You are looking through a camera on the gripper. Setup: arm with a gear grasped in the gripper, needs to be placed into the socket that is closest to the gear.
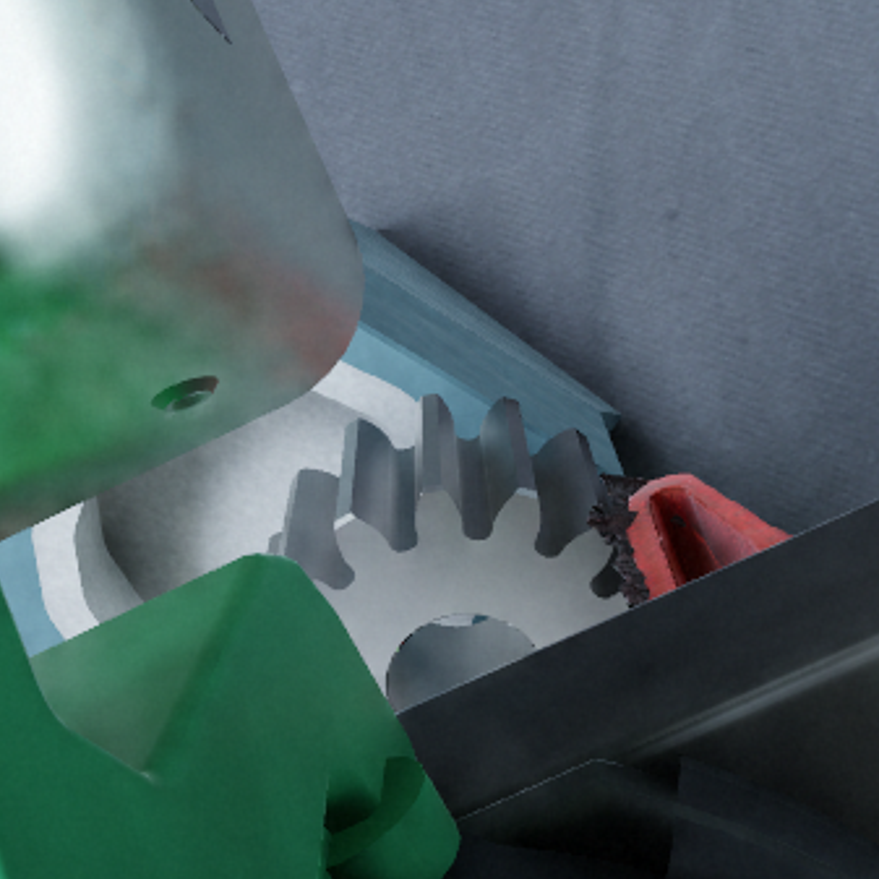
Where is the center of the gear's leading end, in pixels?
[457, 566]
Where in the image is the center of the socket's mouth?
[265, 556]
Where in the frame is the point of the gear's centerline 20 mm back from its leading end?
[464, 656]
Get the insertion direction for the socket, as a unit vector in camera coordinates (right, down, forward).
[-0.12, -0.40, 0.91]
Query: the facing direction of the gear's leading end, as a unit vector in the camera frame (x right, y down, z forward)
[-0.10, -0.38, 0.92]
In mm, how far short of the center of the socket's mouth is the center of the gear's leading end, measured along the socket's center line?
19.2 mm
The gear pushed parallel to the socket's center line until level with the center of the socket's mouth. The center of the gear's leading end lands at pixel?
[449, 494]
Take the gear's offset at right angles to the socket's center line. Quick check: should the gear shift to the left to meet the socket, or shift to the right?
It should shift to the left.
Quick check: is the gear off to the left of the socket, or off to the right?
It's off to the right.
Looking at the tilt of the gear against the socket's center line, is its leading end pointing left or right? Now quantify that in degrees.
right, 1.4°
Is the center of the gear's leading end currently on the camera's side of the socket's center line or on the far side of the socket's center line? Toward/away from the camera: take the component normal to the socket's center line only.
camera's side
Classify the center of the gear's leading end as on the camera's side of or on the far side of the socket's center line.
camera's side
